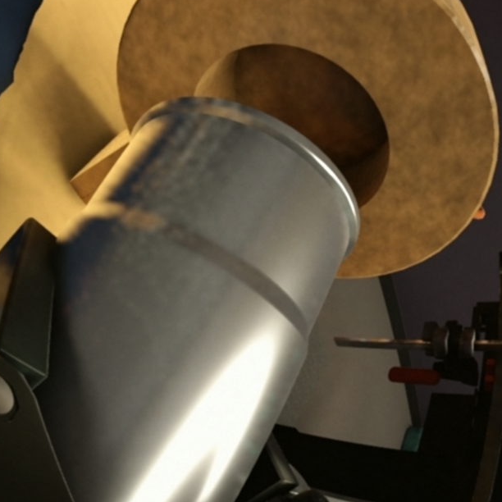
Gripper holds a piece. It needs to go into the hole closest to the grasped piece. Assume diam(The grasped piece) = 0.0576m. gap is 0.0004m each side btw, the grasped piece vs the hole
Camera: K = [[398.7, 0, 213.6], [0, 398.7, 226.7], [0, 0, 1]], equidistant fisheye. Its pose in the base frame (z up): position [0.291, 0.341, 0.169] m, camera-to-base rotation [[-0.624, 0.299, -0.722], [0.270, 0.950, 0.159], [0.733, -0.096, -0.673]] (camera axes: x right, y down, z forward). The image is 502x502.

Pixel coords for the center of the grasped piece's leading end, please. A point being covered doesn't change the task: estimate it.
(238, 197)
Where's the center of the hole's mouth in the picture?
(284, 143)
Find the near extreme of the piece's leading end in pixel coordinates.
(283, 122)
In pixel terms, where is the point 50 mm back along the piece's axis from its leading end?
(126, 393)
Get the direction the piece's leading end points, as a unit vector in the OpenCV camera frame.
[0.45, -0.78, 0.44]
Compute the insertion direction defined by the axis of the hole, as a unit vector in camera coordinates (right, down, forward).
[0.45, -0.68, 0.58]
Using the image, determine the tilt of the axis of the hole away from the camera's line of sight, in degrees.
39°
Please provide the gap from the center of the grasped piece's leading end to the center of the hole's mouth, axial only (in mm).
25.8 mm
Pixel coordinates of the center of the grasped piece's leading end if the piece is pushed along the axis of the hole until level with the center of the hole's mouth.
(276, 138)
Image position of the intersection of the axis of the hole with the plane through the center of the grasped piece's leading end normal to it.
(248, 203)
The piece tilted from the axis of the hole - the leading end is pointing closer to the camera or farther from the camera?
Closer
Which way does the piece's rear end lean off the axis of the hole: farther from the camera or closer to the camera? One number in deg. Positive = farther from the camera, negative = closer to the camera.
9
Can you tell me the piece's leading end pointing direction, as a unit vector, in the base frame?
[-0.83, -0.55, 0.10]
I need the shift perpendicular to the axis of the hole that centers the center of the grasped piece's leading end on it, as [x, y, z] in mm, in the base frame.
[-0.9, 1.9, 1.6]
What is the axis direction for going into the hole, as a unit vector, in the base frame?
[-0.90, -0.43, 0.00]
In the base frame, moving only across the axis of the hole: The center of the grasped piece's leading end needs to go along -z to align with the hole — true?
No
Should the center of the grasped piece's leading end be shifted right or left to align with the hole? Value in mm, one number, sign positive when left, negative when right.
-2.7
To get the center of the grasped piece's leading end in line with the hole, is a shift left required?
No
